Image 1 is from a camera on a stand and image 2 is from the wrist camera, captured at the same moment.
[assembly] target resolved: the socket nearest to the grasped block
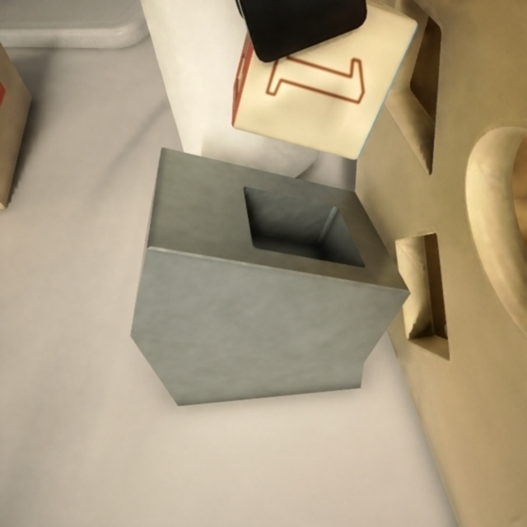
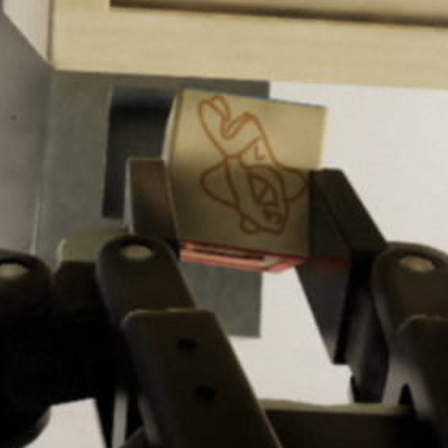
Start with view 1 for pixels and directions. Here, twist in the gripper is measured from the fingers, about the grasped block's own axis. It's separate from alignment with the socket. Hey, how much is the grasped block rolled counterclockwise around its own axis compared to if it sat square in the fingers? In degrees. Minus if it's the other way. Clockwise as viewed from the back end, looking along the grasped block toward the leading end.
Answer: -7
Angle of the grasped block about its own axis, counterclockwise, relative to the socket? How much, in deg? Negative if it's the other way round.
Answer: -5
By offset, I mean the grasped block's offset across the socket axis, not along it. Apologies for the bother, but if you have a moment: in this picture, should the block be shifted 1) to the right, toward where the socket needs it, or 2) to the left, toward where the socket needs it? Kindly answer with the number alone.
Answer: 1
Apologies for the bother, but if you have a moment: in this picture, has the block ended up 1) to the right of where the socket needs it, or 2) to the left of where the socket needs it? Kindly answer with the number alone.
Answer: 2
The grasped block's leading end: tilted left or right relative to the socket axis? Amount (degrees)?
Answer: Right, 1°
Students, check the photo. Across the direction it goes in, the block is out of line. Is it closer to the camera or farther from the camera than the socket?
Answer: Closer
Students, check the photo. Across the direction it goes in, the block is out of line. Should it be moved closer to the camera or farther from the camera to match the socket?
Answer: Farther
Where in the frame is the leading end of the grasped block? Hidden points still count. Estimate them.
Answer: (290, 122)
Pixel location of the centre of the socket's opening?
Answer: (300, 224)
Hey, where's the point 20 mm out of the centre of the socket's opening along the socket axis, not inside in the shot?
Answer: (324, 169)
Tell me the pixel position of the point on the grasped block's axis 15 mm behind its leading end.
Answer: (310, 61)
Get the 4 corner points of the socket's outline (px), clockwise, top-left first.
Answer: (242, 186), (337, 206), (366, 268), (252, 247)
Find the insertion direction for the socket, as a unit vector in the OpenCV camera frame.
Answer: [-0.30, 0.76, 0.57]
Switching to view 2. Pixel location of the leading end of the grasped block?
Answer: (223, 198)
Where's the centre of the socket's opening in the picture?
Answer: (171, 155)
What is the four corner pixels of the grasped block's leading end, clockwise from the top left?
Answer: (166, 123), (297, 142), (281, 275), (147, 255)
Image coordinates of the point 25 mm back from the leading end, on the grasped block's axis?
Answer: (240, 177)
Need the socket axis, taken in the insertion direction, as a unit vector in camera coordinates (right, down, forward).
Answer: [-0.01, 0.16, 0.99]
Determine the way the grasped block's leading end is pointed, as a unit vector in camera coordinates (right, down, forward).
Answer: [-0.01, 0.13, 0.99]
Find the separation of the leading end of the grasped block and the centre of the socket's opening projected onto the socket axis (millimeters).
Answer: 34.1 mm
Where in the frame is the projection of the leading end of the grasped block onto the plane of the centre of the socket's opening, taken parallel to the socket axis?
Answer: (205, 222)
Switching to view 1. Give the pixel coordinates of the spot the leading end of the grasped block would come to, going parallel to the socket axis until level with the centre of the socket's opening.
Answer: (252, 231)
